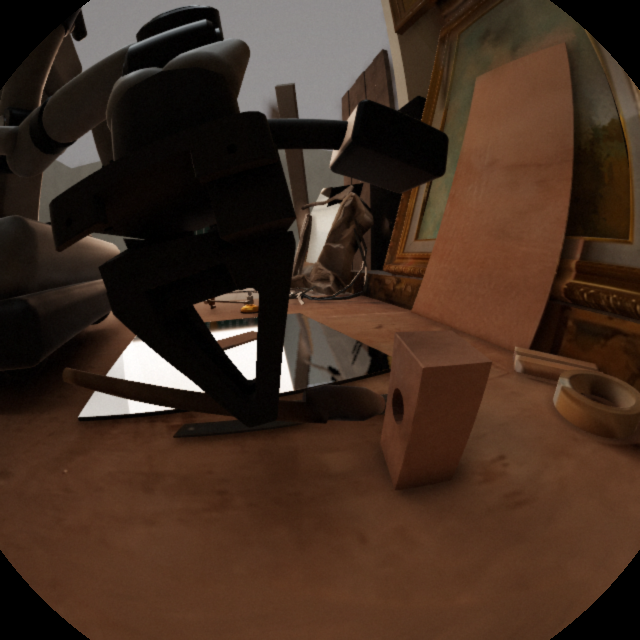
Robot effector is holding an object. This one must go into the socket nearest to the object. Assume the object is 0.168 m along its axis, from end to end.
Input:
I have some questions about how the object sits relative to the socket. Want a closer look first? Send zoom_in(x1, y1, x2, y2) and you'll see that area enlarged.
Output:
zoom_in(260, 290, 450, 480)
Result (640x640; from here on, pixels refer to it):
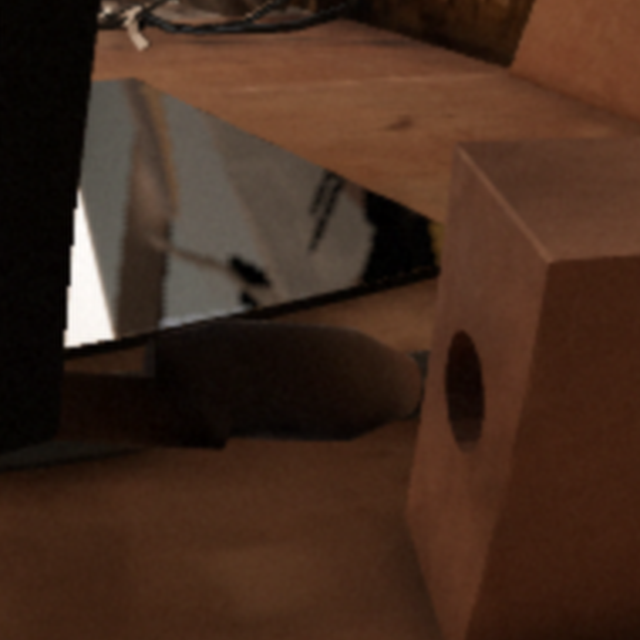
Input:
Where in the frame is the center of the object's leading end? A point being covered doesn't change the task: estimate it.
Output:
(408, 385)
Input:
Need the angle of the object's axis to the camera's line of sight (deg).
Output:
63
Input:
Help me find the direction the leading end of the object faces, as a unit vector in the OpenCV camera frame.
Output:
[0.97, 0.12, 0.22]
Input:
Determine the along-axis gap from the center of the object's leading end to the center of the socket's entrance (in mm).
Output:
8.1
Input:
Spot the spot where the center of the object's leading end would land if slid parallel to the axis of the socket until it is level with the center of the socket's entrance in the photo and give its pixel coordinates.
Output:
(457, 381)
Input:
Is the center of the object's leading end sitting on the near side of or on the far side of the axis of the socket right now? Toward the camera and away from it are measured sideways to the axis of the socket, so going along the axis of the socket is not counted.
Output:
Far side
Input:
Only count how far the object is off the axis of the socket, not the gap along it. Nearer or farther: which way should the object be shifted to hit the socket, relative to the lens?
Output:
Nearer
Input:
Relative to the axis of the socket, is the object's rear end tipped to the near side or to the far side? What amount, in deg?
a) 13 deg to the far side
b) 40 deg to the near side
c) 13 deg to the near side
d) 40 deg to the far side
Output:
c
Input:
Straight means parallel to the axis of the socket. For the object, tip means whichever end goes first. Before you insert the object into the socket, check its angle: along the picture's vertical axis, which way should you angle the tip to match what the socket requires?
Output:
Up
